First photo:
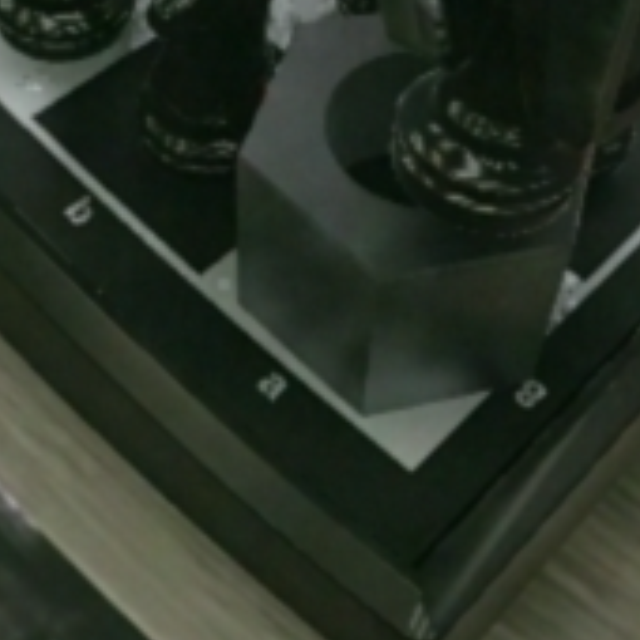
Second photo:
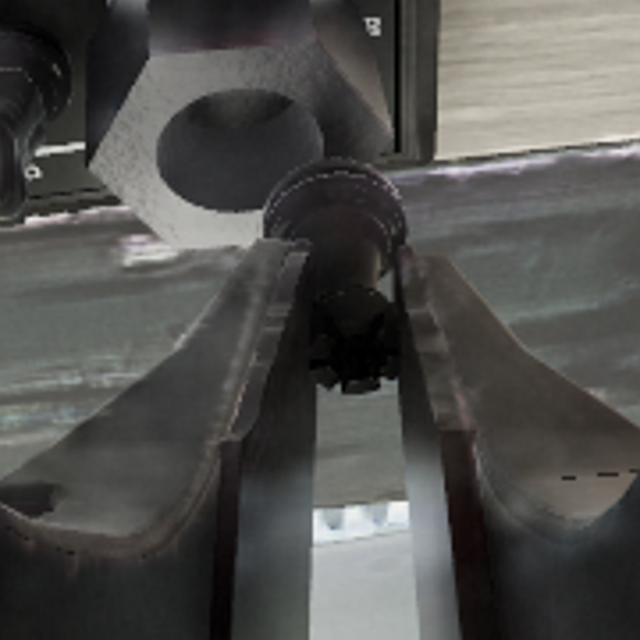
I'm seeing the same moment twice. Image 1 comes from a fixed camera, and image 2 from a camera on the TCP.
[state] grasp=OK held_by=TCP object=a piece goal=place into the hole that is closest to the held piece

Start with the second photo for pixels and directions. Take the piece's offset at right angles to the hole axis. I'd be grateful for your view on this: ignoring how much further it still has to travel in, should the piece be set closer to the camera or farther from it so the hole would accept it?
closer
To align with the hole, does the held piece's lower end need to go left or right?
Left
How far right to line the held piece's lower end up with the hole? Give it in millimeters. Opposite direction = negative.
-10.3
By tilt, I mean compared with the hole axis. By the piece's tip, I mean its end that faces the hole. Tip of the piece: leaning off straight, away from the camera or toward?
Away
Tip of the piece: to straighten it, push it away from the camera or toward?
Toward
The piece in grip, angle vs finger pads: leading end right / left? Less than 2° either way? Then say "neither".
Left
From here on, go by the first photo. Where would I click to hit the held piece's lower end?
(480, 171)
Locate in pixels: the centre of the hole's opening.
(427, 126)
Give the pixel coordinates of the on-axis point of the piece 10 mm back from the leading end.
(508, 86)
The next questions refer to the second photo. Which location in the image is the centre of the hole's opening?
(239, 153)
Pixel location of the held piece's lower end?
(331, 214)
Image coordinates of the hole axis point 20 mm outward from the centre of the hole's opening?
(253, 272)
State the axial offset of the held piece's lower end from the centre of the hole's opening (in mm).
6.9 mm
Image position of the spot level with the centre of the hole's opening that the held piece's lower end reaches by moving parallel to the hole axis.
(325, 176)
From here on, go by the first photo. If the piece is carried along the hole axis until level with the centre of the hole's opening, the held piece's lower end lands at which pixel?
(470, 218)
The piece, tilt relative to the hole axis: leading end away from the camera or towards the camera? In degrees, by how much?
Towards, 10°
